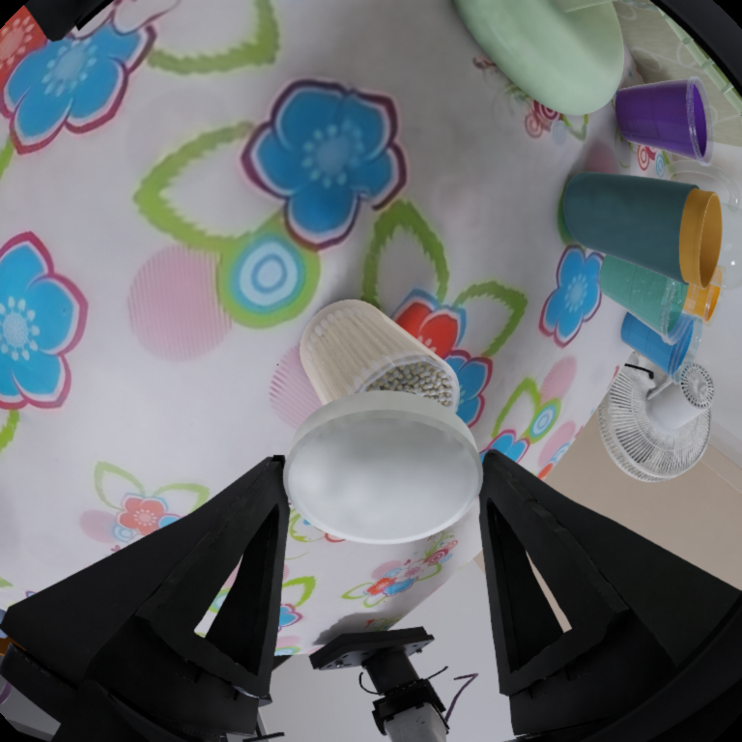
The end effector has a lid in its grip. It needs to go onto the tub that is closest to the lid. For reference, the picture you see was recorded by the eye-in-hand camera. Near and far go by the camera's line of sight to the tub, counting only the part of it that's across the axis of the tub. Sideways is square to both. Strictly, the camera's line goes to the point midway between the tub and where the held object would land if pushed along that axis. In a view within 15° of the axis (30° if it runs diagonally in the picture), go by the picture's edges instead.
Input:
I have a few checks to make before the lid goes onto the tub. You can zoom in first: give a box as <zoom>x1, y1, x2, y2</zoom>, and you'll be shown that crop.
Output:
<zoom>150, 250, 550, 650</zoom>
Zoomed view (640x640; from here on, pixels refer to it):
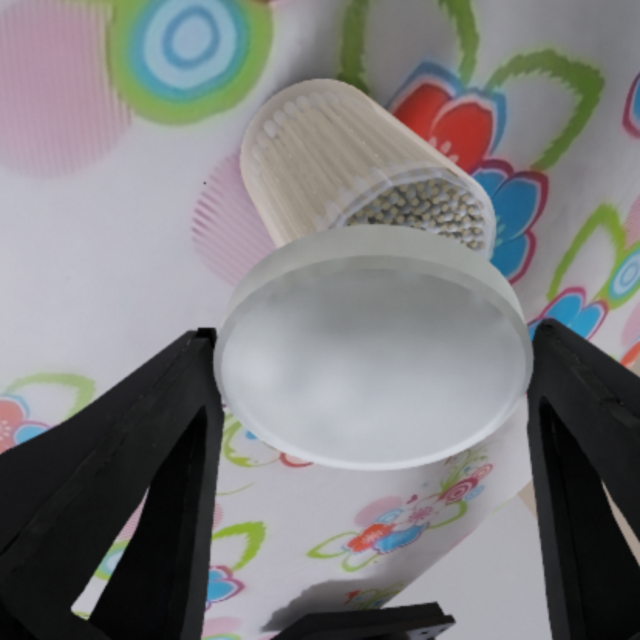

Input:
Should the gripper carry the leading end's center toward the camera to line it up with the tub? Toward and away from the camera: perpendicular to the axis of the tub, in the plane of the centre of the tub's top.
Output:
No

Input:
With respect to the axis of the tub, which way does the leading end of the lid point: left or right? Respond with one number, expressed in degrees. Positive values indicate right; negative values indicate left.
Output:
20.5

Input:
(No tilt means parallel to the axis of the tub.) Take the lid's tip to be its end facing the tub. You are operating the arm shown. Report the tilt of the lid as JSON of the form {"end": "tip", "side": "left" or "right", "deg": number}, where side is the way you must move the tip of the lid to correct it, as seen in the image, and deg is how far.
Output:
{"end": "tip", "side": "left", "deg": 20.5}

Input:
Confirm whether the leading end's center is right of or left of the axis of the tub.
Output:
Left

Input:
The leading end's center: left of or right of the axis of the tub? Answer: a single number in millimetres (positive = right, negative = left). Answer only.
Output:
-17

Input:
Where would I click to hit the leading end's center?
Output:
(374, 351)

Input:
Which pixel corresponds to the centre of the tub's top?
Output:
(409, 265)

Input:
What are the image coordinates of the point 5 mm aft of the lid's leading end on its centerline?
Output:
(374, 371)

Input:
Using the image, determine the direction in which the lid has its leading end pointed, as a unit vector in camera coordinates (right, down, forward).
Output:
[0.01, -0.49, 0.87]

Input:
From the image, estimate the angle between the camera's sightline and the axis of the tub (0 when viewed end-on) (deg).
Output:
45.5

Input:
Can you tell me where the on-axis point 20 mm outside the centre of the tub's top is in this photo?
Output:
(450, 314)

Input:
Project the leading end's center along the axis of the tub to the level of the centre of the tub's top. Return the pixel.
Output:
(314, 257)
